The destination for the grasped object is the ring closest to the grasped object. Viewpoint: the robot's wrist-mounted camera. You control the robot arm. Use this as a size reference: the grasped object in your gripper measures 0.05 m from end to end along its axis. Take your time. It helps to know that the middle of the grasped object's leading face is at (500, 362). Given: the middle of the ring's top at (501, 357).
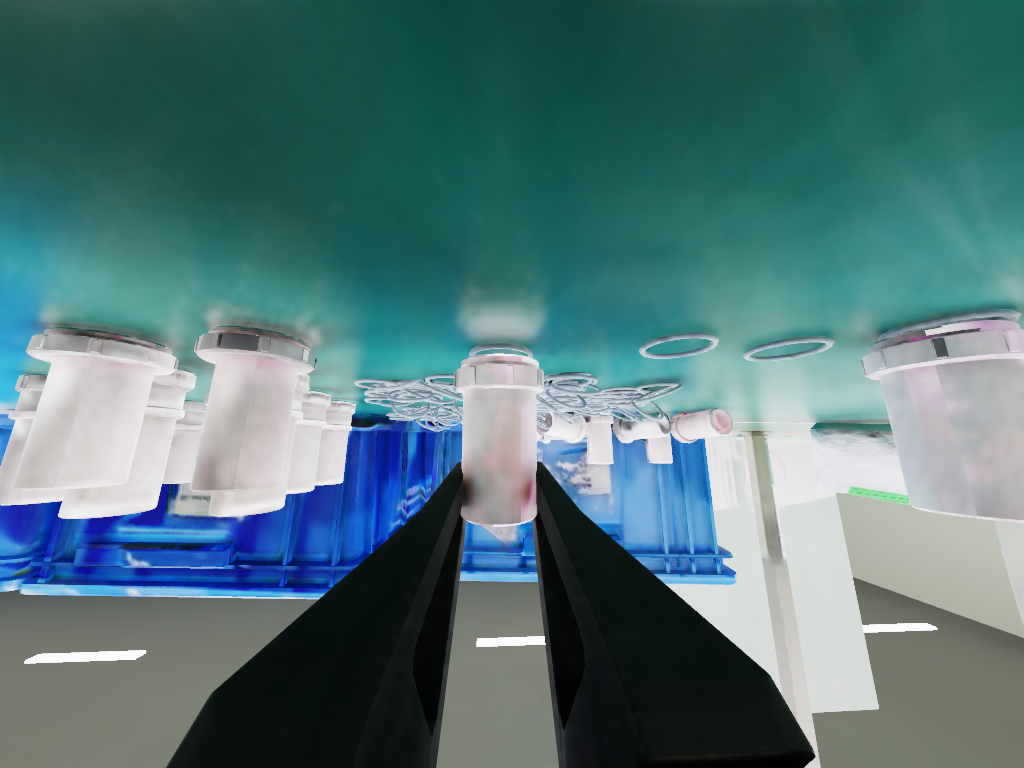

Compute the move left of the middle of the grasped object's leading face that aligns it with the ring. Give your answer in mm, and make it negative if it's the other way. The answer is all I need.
0
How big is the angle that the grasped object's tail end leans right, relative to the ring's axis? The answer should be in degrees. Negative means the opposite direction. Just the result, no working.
0
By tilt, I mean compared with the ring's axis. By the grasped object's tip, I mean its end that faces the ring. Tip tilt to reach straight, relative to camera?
4° away from the camera.
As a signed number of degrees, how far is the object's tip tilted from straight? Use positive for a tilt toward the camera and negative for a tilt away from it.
+4°
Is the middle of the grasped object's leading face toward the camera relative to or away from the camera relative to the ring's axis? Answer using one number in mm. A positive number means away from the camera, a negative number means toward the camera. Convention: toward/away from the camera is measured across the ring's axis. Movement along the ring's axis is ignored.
-10
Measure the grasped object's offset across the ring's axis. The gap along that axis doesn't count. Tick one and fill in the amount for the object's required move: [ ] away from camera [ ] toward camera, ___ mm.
Away from camera, 10 mm
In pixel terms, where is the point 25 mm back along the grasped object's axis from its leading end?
(499, 435)
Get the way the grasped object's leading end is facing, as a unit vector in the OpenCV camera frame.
[0.00, -0.99, 0.13]
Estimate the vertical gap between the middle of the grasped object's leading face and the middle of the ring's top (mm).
5 mm
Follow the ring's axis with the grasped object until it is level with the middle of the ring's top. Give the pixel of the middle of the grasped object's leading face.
(500, 349)
